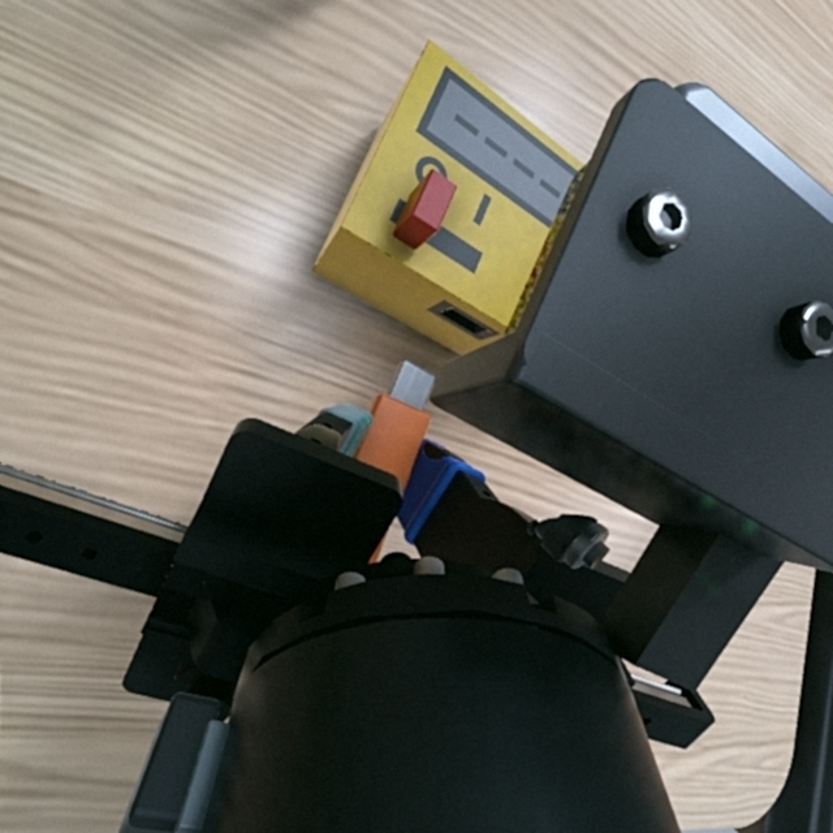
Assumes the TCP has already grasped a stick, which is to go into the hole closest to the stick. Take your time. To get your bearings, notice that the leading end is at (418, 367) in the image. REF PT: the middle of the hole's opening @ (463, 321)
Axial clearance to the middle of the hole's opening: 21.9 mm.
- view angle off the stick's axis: 74 deg
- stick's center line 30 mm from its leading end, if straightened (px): (384, 448)
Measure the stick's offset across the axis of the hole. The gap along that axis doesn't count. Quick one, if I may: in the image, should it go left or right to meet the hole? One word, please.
right
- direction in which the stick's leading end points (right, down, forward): [0.36, -0.92, 0.18]
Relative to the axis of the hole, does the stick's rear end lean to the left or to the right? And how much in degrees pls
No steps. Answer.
right, 1 deg
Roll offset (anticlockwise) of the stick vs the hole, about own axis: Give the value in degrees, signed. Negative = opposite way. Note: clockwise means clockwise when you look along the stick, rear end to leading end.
3
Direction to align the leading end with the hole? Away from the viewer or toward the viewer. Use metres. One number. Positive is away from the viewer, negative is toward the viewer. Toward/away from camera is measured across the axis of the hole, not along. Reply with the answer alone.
0.0011
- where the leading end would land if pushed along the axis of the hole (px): (441, 311)
